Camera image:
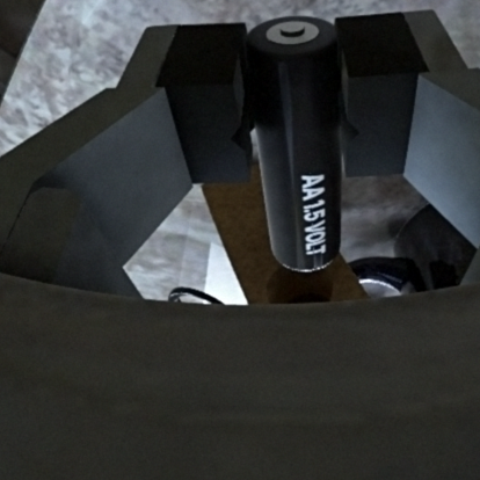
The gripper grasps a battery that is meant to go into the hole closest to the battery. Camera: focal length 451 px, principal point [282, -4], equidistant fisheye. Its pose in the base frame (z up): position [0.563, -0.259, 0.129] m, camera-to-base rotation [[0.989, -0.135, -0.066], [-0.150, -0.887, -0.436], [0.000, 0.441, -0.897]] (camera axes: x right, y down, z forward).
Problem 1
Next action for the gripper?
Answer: Tilt the battery's rear end 6° left and 4° to the near side, pivoting on its leading end. Shift the battery 4.0 mm left and 5.7 mm to the far side. Then slide it straight in.
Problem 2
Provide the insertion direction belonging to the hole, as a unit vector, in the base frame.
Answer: [0.00, -1.00, 0.00]
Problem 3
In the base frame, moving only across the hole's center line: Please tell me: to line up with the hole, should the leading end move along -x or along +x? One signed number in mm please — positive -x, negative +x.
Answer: 5.0
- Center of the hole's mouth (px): [299, 288]
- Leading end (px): [306, 246]
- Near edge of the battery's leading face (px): [314, 272]
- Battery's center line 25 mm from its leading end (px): [300, 159]
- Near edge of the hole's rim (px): [306, 316]
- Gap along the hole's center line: 29.6 mm
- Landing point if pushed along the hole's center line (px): [319, 302]
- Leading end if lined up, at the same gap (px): [282, 229]
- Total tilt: 7°
